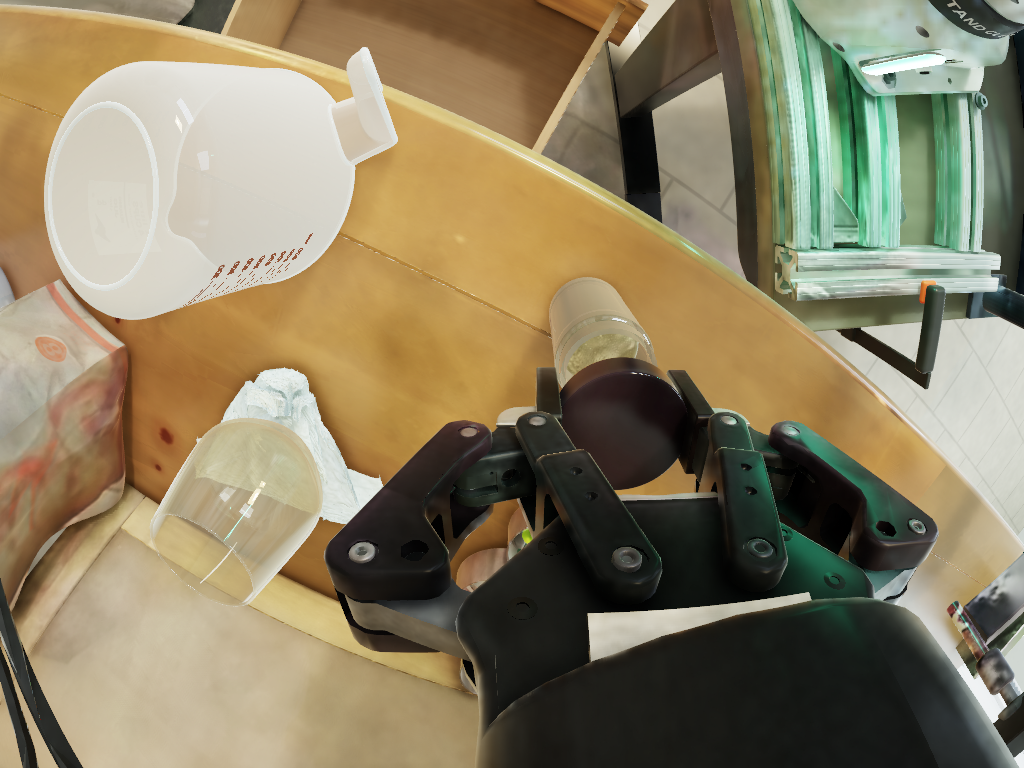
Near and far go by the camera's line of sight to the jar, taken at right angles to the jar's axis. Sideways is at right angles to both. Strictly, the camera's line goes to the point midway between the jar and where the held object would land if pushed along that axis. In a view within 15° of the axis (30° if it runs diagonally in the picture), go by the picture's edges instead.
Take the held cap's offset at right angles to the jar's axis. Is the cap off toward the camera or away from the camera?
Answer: away from the camera
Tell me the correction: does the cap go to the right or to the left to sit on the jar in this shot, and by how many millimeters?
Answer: To the right, 2.4 millimeters
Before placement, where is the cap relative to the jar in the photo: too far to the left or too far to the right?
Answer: It's too far to the left.
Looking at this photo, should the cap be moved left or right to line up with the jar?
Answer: It should be moved right.
